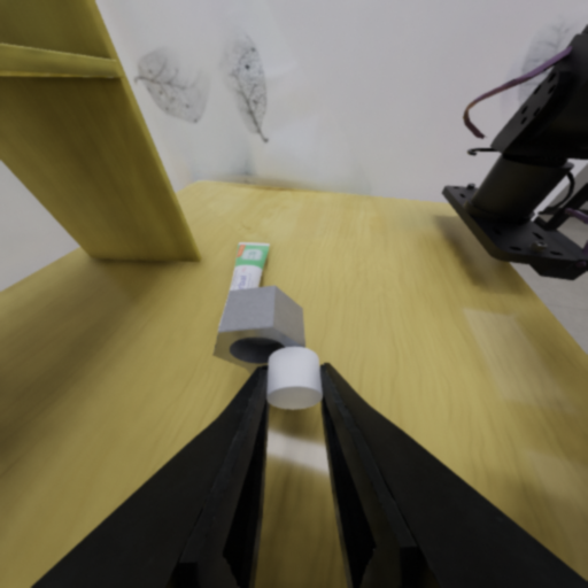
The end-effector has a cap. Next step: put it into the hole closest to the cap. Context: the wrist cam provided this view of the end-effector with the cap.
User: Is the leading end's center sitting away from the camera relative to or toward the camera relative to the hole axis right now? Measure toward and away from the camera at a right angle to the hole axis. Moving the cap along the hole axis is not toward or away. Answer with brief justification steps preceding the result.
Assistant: Leading end at (293, 360), hole at (258, 351)
Gap along the axis ≈ 1.4 mm
Pushed straight in, it lands at (293, 358)
Its miss has a component of 6.2 px away from the camera
Scale that way ≈ 0.92 px/mm
Offset = 6.2 / 0.92 = 6.7 mm
So: away
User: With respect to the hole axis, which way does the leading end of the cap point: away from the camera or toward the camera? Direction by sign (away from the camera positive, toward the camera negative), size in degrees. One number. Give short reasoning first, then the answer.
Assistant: If it were straight, the cap would be seen about 66° from end-on
It's seen about 59° from end-on
Its rear end leans 66 - 59 = 7° toward the camera, so its leading end points away from the camera
So: 7
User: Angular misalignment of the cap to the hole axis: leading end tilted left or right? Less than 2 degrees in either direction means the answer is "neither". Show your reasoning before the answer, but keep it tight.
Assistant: Leading end at (293, 360)
10 mm back along its center line: (294, 380)
If it were straight, that would be at (294, 381)
The difference has a component of 0.3 px left
At about 2.13 px/mm, that's 0.3 / 2.13 = 0.1 mm
Its rear end leans asin(0.1 / 10) = 1° that way, so its leading end points right
So: neither
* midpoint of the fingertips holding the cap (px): (293, 375)
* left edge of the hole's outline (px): (229, 351)
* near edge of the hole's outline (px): (256, 337)
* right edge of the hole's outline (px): (286, 352)
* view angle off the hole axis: 64 degrees
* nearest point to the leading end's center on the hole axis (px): (258, 354)
